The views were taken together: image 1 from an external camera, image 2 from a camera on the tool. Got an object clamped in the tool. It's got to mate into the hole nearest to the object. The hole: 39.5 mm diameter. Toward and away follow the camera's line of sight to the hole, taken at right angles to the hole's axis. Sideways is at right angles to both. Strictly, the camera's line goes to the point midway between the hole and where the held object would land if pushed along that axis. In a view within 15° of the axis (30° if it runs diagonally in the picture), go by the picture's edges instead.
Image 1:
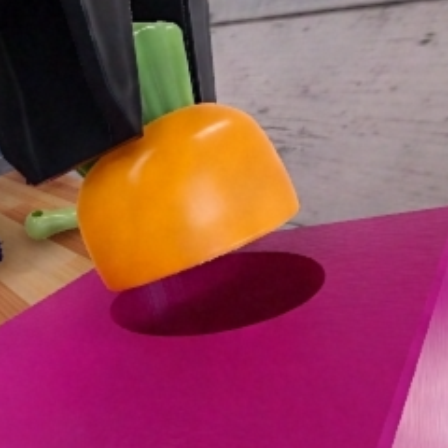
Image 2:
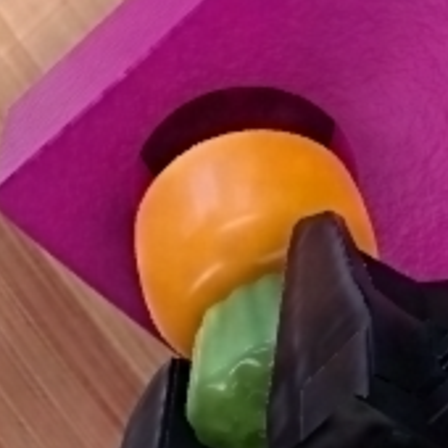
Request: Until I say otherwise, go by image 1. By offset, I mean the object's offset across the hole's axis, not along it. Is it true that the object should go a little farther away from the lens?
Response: No
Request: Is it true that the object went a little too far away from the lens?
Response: Yes
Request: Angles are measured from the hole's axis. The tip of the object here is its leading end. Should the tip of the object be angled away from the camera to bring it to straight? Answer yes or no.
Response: yes
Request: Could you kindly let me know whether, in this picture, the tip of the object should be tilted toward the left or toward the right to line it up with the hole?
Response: The tip should be tilted toward the left.
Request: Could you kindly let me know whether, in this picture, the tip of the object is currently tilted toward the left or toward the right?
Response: The tip is tilted toward the right.
